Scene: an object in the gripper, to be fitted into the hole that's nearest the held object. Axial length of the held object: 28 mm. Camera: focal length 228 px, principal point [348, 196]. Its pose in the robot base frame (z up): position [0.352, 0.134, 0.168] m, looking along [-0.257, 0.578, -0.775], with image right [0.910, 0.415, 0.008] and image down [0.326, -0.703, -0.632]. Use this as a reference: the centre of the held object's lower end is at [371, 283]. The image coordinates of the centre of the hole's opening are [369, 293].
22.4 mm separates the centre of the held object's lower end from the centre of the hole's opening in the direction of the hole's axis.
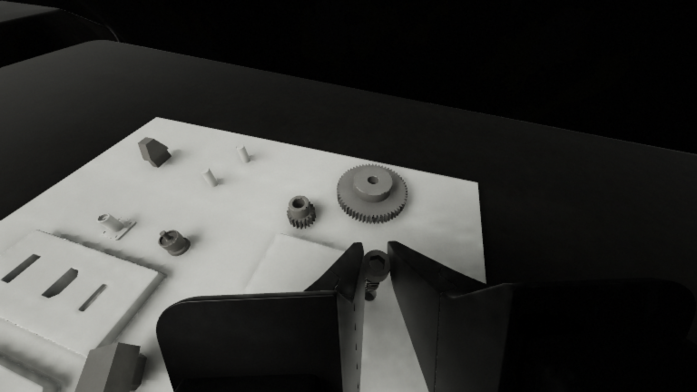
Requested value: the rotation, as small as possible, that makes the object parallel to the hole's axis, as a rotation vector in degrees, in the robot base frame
[0, -1, 0]
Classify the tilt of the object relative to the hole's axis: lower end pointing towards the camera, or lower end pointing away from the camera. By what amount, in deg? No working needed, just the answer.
0°
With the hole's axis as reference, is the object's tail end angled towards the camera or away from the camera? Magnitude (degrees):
0°
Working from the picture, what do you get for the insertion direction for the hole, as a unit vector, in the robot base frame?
[0.00, 0.00, -1.00]
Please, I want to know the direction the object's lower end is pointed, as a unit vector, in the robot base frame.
[-0.01, 0.00, -1.00]
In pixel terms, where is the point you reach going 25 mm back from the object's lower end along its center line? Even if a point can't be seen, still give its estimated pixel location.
[376, 265]
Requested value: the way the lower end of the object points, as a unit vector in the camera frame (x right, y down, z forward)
[-0.01, 0.63, 0.78]
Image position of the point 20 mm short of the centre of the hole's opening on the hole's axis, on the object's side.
[371, 282]
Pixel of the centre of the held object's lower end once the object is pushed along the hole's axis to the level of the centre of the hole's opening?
[368, 295]
